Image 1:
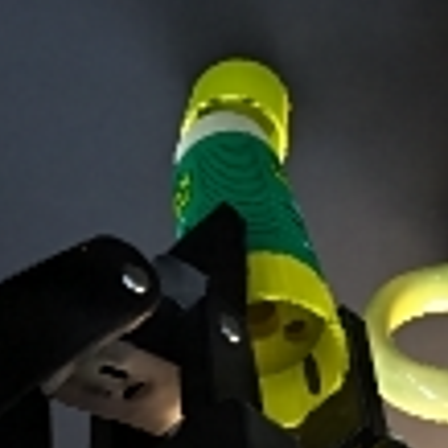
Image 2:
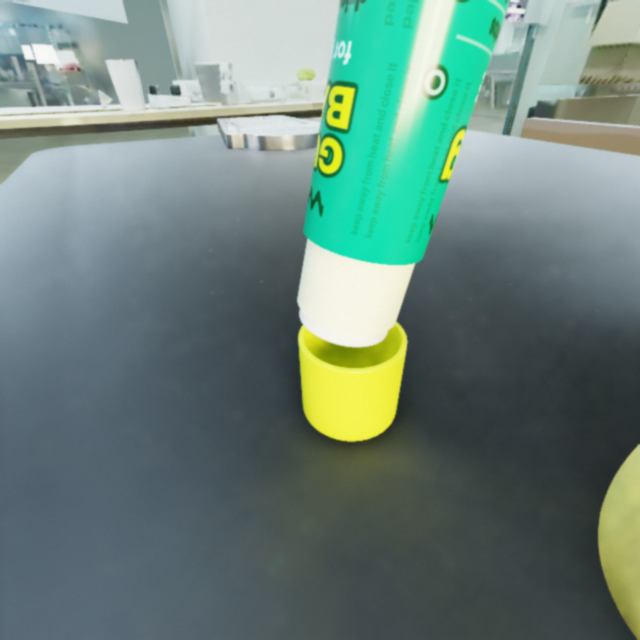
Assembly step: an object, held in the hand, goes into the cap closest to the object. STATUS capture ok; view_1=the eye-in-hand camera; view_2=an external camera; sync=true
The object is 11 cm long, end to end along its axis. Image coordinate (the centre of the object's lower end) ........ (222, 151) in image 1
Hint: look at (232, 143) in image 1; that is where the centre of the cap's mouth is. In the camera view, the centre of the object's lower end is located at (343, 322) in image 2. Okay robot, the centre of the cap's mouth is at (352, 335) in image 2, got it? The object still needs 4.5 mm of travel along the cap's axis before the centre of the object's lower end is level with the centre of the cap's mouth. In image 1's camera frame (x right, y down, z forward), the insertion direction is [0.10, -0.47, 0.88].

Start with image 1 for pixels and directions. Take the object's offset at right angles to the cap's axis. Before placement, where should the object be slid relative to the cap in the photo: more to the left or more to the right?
It should be slid more to the right.

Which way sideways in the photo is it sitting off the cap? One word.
left

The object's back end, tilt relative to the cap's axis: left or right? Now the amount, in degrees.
right, 8.5°

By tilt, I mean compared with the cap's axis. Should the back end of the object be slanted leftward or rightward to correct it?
It should be slanted leftward.

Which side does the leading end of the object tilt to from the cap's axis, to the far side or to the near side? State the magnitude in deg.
far side, 8.0°

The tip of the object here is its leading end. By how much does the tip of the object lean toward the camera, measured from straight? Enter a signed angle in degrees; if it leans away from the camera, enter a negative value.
-8.0°
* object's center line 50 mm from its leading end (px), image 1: (238, 225)
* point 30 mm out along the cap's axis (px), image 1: (223, 194)
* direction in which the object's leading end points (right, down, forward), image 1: [-0.07, -0.37, 0.93]
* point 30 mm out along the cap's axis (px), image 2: (357, 234)
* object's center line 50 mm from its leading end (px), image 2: (393, 119)
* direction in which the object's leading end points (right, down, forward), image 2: [-0.18, 0.85, 0.50]
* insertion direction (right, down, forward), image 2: [0.01, 0.82, 0.57]
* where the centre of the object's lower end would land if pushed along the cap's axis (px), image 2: (342, 335)
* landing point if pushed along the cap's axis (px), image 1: (223, 144)
